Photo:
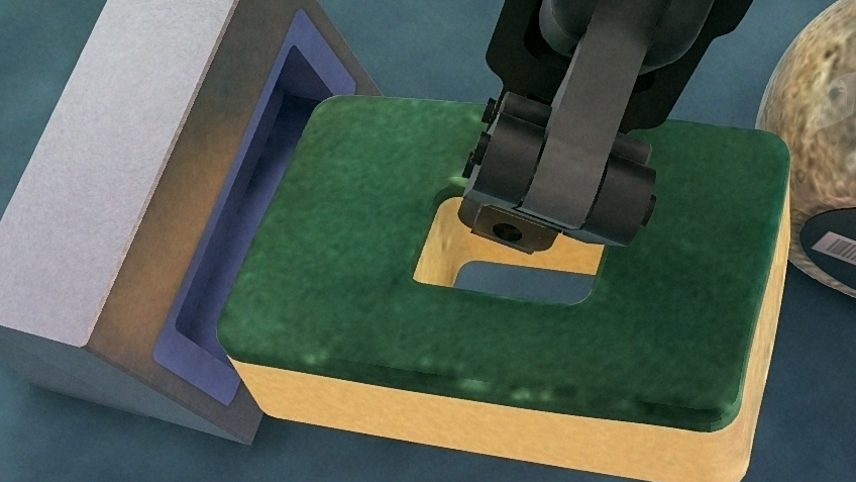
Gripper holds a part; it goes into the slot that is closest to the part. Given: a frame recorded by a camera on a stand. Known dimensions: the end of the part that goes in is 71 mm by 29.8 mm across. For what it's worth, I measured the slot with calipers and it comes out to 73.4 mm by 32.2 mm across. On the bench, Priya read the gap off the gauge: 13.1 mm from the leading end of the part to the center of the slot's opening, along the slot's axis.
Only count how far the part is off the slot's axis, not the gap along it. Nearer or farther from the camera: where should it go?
farther
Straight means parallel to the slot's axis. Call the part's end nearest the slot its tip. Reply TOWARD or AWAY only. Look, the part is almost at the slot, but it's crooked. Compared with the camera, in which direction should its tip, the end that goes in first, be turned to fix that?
AWAY
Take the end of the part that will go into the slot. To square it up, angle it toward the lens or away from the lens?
Away from the lens
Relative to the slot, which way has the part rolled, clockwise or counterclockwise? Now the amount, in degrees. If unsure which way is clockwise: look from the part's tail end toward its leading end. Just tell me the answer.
clockwise, 14°
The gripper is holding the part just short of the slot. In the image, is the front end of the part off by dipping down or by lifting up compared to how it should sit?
down
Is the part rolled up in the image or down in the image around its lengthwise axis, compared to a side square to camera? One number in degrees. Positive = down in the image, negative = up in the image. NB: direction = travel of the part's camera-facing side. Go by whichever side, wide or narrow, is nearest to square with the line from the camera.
-33
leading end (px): (284, 246)
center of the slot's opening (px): (264, 207)
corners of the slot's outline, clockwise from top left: (293, 41), (342, 106), (236, 371), (172, 328)
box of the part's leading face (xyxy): [205, 97, 348, 402]
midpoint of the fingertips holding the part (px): (522, 177)
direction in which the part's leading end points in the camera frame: [-0.95, -0.11, 0.29]
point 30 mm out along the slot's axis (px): (375, 232)
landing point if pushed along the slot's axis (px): (235, 234)
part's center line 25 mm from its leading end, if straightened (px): (381, 268)
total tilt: 6°
